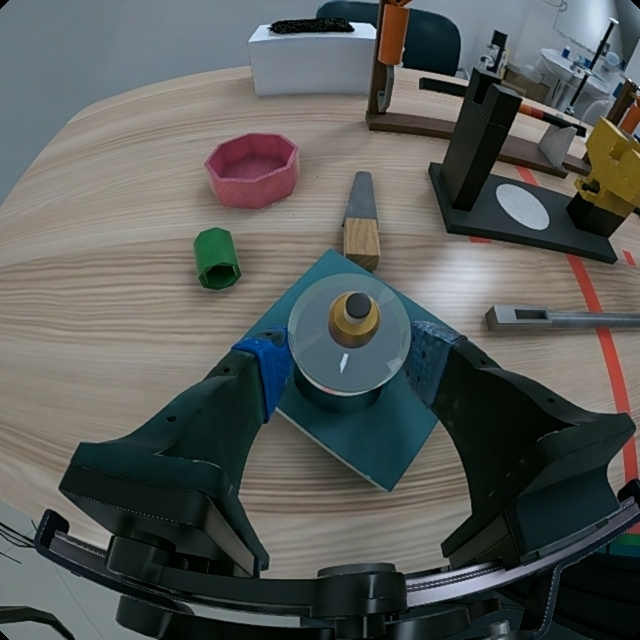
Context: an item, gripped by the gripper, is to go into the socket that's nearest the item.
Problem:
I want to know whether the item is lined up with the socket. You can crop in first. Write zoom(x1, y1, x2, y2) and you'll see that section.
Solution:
zoom(180, 190, 470, 480)
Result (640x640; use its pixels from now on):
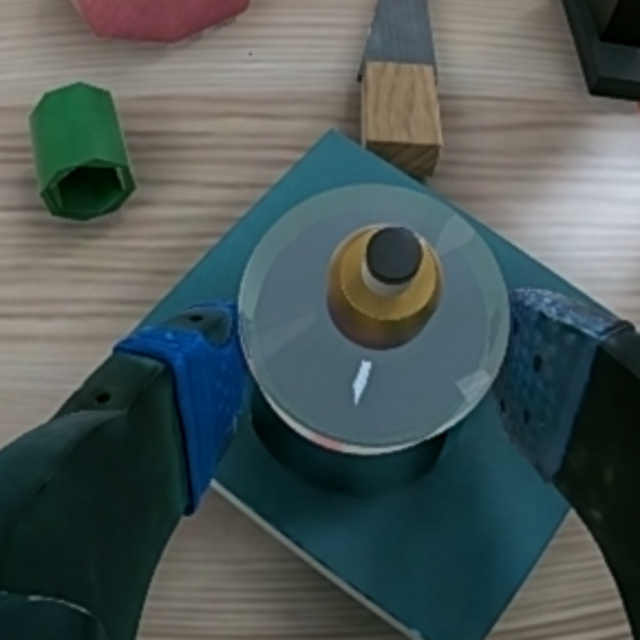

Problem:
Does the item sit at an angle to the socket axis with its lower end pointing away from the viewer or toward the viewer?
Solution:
away

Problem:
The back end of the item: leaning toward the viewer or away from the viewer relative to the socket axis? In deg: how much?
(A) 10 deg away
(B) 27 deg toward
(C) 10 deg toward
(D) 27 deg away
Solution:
C

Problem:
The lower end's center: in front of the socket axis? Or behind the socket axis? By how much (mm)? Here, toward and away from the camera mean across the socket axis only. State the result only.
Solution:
behind, 5 mm

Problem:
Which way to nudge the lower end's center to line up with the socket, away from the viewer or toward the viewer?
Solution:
toward
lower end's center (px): [366, 337]
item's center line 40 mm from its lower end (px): [388, 271]
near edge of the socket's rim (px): [329, 490]
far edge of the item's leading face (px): [392, 232]
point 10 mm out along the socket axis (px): [362, 363]
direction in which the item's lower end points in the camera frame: [0.01, 0.29, 0.96]
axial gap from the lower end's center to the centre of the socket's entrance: 10 mm
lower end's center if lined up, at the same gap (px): [362, 364]
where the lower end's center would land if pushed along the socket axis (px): [362, 355]
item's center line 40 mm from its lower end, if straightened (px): [393, 226]
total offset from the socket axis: 6 mm
